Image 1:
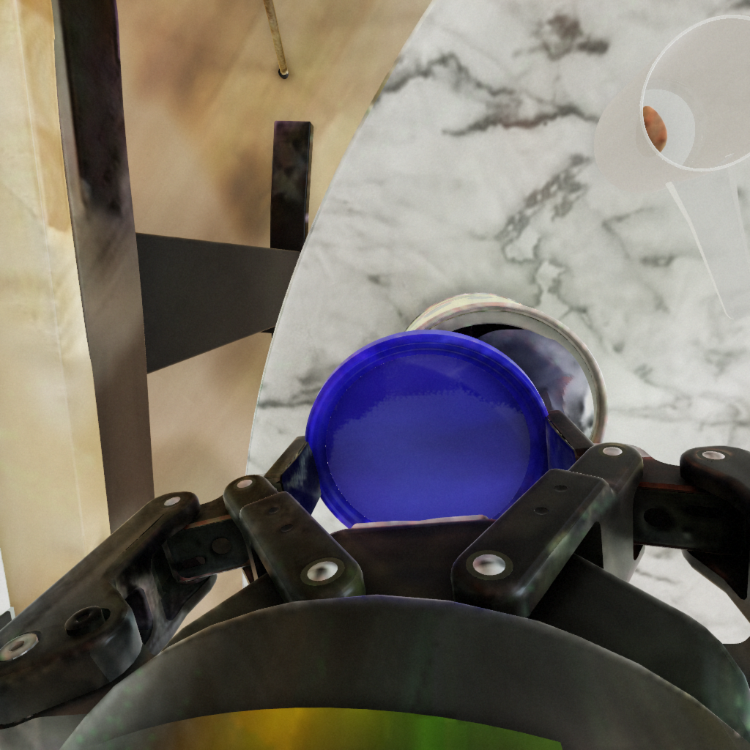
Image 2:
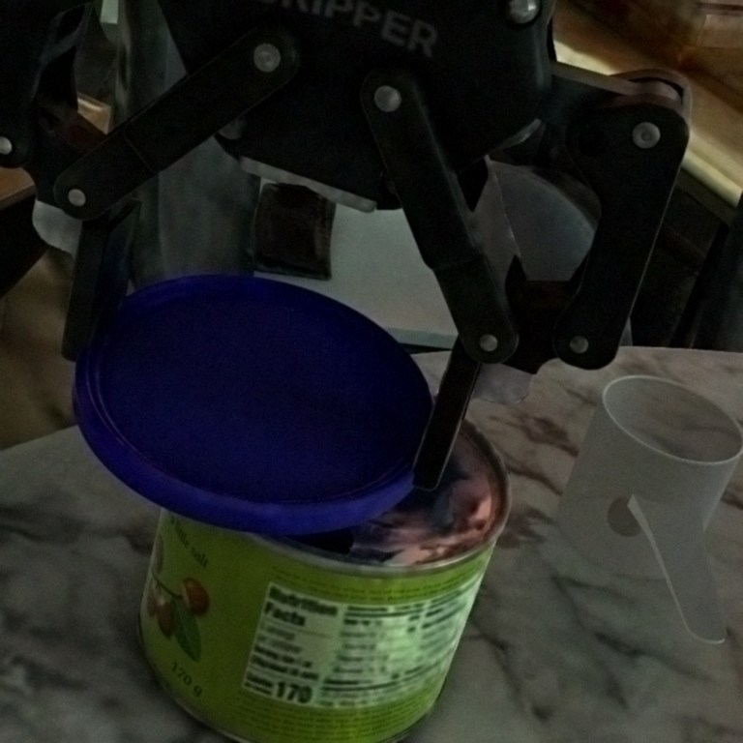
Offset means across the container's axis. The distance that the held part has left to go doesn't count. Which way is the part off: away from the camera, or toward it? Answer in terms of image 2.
toward

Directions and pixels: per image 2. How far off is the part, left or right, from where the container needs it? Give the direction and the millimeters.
24 mm left

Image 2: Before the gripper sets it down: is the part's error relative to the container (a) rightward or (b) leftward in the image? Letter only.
b

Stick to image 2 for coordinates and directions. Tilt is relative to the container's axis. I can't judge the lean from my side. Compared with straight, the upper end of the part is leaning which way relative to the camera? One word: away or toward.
toward
